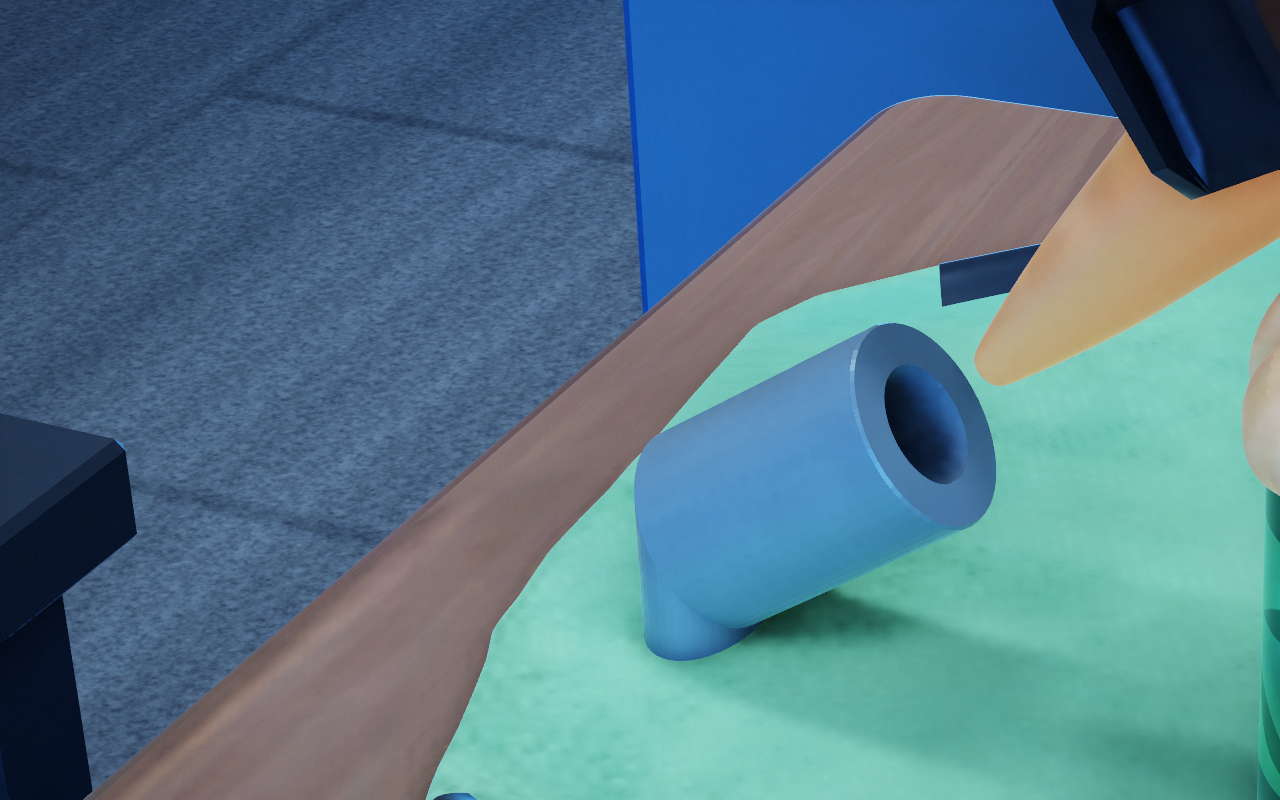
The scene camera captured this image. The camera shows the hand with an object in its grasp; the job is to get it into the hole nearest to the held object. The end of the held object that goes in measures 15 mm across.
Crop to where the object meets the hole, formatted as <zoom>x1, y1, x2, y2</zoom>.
<zoom>770, 100, 1280, 610</zoom>
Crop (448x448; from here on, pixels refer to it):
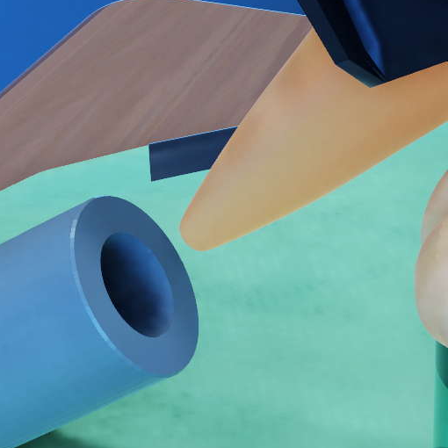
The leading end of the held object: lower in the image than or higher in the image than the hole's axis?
Higher
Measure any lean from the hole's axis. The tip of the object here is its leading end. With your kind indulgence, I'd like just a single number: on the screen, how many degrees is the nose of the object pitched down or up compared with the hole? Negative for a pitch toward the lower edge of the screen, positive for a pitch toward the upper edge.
-13°
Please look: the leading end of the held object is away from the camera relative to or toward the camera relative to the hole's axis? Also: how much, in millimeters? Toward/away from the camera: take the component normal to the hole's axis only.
Away, 1.7 mm
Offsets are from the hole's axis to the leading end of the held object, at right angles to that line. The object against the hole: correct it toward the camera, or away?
toward the camera
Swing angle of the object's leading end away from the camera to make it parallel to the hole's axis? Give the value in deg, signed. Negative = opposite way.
-1
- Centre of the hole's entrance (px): (137, 284)
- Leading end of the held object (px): (189, 239)
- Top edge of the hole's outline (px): (113, 233)
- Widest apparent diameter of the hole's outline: 113 px
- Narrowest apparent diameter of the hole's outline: 60 px
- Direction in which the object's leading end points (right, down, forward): [-0.59, 0.55, 0.59]
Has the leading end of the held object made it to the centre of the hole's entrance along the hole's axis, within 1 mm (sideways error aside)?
No
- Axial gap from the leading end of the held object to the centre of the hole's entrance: 11.4 mm
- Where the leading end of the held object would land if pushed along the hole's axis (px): (134, 265)
